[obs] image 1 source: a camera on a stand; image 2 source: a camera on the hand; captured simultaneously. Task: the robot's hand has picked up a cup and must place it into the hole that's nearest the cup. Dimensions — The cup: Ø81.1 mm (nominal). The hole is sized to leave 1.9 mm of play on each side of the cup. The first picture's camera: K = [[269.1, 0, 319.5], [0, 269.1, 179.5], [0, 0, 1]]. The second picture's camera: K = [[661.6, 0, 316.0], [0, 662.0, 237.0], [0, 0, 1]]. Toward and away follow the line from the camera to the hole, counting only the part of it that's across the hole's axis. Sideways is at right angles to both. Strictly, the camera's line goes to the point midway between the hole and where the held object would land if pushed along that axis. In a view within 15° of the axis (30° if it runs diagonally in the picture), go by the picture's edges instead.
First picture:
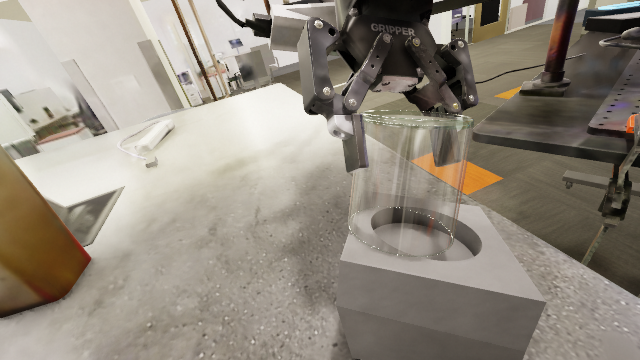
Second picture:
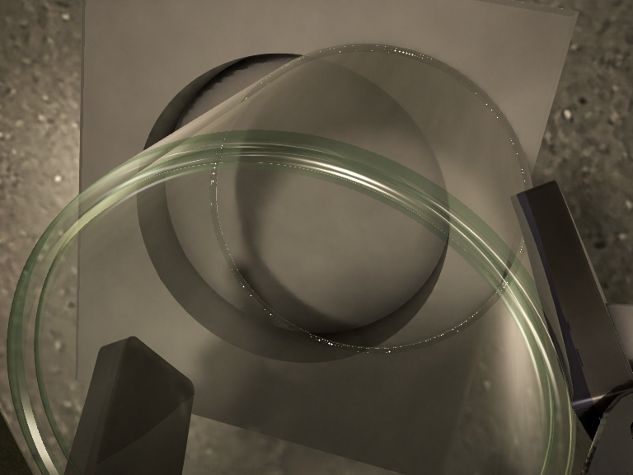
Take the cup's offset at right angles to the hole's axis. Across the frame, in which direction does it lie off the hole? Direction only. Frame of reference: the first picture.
left
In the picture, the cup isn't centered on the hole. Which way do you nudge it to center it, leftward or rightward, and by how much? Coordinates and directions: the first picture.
Rightward, 18.9 mm
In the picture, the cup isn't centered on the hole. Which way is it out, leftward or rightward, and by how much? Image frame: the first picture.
Leftward, 18.9 mm
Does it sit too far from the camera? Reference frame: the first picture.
No.
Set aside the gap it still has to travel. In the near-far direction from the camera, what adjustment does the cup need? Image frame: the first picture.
Move it farther from the camera.
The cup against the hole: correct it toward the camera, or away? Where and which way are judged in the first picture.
away
